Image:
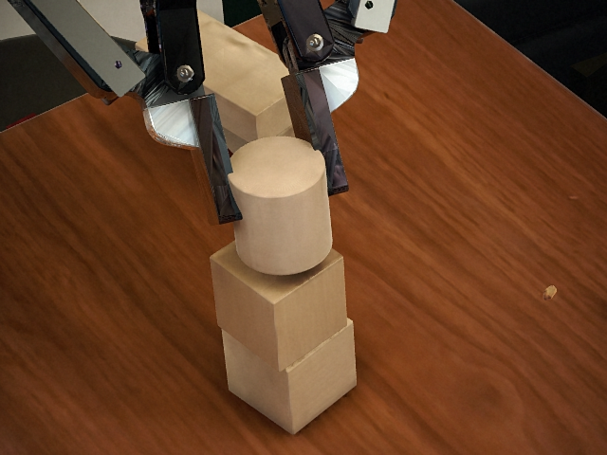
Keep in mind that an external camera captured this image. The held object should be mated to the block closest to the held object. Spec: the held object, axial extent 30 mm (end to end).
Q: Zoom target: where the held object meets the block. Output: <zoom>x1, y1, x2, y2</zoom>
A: <zoom>180, 110, 410, 340</zoom>
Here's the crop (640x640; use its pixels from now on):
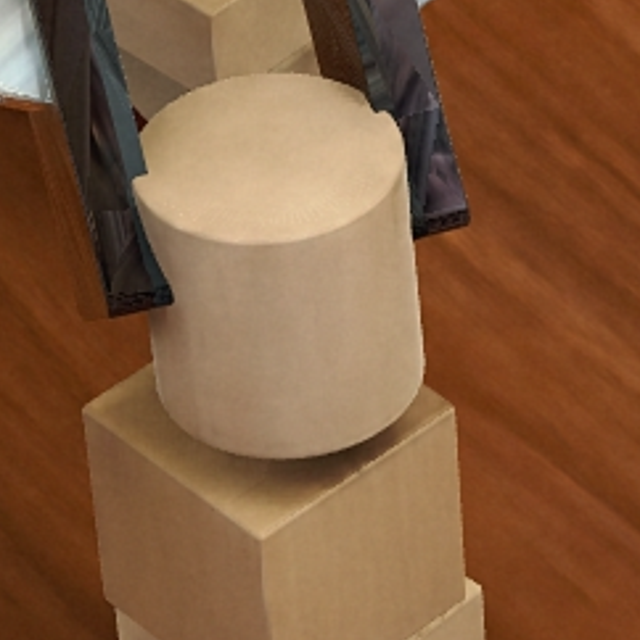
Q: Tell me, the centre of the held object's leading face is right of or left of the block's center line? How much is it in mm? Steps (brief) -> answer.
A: Leading end at x=290, y=374, block at x=268, y=404
Gap along the axis ≈ 5.6 mm
Pushed straight on, it lands at x=293, y=412
Its miss has a component of 25.1 px right
Scale that way ≈ 9.36 px/mm
Offset = 25.1 / 9.36 = 2.7 mm
Final answer: Right, 2.7 mm
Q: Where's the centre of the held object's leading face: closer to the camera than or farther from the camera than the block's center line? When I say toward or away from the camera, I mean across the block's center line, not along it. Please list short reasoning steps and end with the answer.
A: Leading end at x=290, y=374, block at x=268, y=404
Gap along the axis ≈ 5.6 mm
Pushed straight on, it lands at x=293, y=412
Its miss has a component of 9.9 px closer to the camera
Scale that way ≈ 6.38 px/mm
Offset = 9.9 / 6.38 = 1.6 mm
Final answer: Closer
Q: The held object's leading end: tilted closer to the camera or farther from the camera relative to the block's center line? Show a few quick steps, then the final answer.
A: If it were straight, the held object would be seen about 47° from end-on
It's seen about 50° from end-on
Its top leans 50 - 47 = 3° farther from the camera, so its leading end points closer to the camera
Final answer: Closer
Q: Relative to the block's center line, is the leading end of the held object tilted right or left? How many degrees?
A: Right, 1°
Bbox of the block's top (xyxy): [76, 276, 460, 539]
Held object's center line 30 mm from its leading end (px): x=267, y=153
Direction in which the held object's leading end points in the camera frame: [0.07, 0.77, 0.64]
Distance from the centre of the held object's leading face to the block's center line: 3.1 mm
